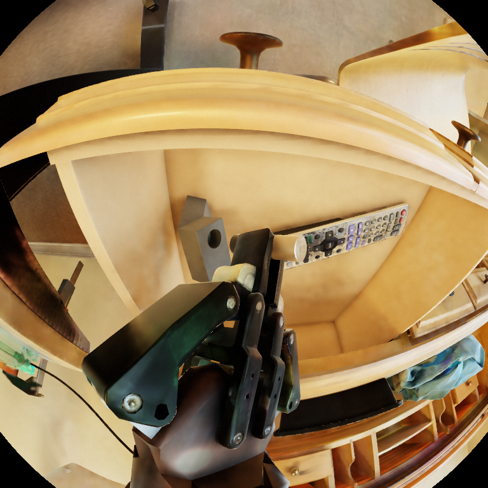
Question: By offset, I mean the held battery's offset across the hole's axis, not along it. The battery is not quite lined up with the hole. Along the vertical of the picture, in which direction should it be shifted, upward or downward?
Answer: Upward
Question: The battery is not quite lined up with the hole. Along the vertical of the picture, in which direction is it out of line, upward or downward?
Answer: Downward
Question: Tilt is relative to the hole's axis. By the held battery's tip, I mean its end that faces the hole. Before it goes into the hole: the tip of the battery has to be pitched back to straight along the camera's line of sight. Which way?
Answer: Toward the lens
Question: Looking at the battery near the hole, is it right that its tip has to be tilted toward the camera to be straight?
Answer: Yes
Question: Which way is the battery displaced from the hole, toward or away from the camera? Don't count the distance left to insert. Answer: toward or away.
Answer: toward
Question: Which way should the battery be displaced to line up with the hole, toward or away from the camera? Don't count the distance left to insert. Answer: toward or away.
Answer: away
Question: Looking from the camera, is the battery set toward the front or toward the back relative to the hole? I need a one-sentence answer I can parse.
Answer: It is set toward the front.
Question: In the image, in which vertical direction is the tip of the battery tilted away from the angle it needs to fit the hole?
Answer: Down
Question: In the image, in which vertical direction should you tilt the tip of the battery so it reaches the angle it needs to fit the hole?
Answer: Up
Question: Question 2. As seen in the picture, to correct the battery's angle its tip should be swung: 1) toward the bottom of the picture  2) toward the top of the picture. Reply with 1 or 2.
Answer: 2
